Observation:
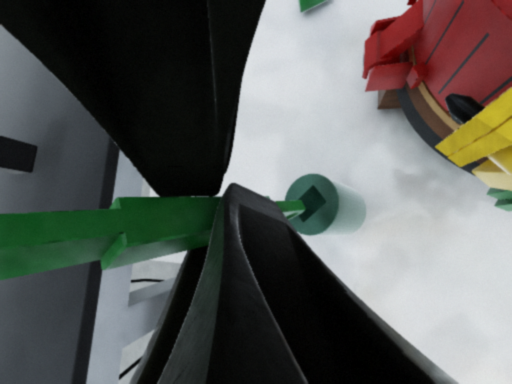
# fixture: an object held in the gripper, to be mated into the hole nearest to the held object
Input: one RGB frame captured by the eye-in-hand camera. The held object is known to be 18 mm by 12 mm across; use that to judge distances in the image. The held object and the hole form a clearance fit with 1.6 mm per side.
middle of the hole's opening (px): [308, 203]
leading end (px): [295, 211]
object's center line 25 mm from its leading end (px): [271, 214]
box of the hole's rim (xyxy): [291, 184, 326, 222]
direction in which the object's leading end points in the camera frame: [0.63, 0.01, 0.78]
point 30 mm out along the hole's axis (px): [278, 197]
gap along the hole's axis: 14.7 mm
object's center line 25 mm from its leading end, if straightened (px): [266, 206]
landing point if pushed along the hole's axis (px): [308, 213]
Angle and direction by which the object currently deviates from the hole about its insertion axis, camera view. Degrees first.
12.8° clockwise
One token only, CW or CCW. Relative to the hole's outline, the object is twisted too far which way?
CW
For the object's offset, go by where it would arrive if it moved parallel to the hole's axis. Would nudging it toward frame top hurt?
No
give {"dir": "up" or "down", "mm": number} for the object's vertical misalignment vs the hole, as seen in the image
{"dir": "down", "mm": 5.9}
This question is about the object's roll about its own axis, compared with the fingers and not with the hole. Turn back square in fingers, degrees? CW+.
-15.6°
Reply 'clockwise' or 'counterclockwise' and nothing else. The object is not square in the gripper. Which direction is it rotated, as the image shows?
clockwise
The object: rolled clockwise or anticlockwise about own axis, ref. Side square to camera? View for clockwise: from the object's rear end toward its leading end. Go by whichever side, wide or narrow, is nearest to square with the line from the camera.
anticlockwise
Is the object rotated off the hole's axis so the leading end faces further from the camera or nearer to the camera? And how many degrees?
8.9 degrees further
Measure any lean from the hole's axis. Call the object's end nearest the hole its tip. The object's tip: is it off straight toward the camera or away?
Away, by 8.9°.
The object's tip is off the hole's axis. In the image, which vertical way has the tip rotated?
Up
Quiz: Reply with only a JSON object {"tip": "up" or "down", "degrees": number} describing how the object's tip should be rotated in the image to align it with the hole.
{"tip": "down", "degrees": 7.4}
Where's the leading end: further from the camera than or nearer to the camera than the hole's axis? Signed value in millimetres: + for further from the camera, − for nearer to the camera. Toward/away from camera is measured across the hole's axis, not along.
-1.4
